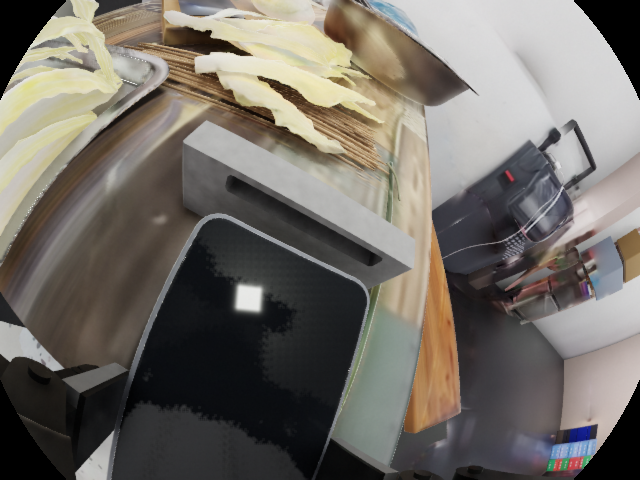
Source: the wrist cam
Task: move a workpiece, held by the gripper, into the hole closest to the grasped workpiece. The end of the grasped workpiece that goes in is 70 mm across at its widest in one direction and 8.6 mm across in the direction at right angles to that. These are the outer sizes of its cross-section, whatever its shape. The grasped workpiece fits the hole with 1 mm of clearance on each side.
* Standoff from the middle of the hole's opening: 13.2 mm
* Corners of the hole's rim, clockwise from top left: (228, 173), (384, 259), (370, 267), (224, 189)
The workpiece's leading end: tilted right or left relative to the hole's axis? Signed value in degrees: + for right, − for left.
0.1
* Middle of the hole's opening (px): (305, 224)
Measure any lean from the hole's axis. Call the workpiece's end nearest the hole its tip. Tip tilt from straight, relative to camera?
5.8° toward the camera.
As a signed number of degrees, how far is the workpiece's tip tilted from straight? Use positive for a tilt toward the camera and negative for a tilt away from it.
+5.8°
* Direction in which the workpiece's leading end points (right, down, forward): [0.29, -0.83, 0.47]
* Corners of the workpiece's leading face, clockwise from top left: (219, 208), (367, 282), (356, 285), (218, 218)
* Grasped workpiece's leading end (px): (294, 251)
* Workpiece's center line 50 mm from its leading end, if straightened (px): (243, 386)
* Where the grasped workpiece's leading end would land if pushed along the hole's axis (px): (305, 224)
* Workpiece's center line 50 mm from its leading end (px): (243, 384)
